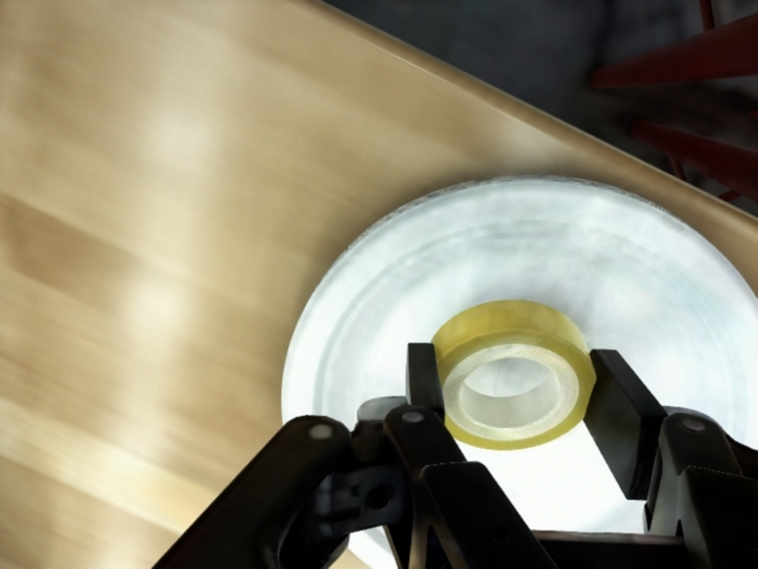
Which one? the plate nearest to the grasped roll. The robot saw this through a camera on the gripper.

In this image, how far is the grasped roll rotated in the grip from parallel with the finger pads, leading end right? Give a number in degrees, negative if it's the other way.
1
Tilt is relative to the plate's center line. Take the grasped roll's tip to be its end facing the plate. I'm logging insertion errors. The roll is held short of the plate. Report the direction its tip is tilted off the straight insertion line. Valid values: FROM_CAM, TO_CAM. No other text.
TO_CAM
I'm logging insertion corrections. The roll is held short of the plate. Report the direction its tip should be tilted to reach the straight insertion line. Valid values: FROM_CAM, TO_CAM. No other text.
FROM_CAM
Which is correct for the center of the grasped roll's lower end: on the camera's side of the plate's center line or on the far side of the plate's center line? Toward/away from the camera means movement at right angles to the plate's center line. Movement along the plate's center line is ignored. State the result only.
camera's side
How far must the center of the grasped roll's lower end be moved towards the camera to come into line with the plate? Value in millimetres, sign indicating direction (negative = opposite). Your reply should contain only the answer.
-27
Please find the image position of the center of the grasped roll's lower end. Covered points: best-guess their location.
(504, 363)
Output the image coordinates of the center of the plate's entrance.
(519, 428)
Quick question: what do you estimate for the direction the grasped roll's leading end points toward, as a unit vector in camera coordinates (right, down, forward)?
[0.04, -0.57, 0.82]
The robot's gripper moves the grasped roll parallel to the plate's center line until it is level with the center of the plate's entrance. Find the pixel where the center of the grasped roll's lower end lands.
(501, 351)
